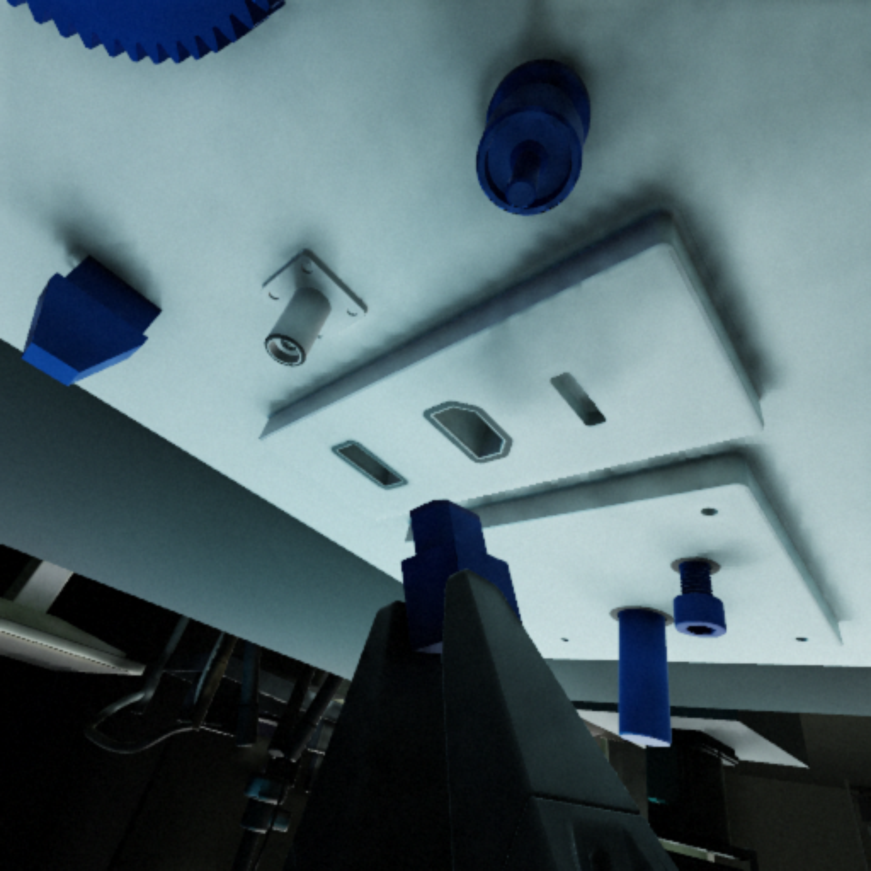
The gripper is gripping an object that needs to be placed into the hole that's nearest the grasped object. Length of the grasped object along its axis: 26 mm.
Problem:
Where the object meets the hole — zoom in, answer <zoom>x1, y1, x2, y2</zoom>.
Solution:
<zoom>320, 310, 590, 580</zoom>
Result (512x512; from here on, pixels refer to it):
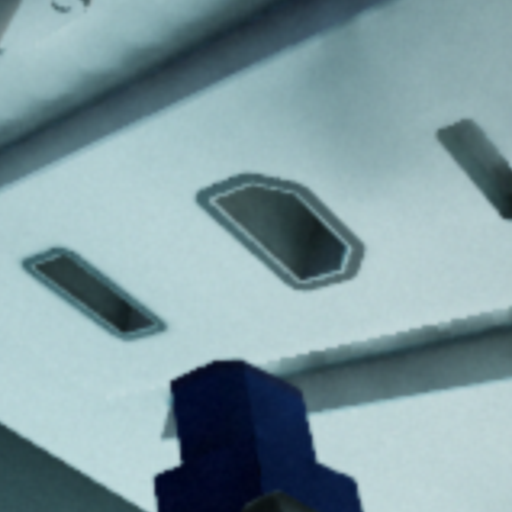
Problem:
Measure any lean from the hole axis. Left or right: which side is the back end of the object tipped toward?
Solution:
Right
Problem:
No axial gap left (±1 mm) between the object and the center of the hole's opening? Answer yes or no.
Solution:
no
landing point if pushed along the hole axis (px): [280, 223]
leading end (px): [242, 388]
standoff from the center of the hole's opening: 23.5 mm
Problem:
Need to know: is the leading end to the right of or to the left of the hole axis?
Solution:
left
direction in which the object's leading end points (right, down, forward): [-0.15, -0.82, 0.55]
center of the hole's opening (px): [288, 232]
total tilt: 22°
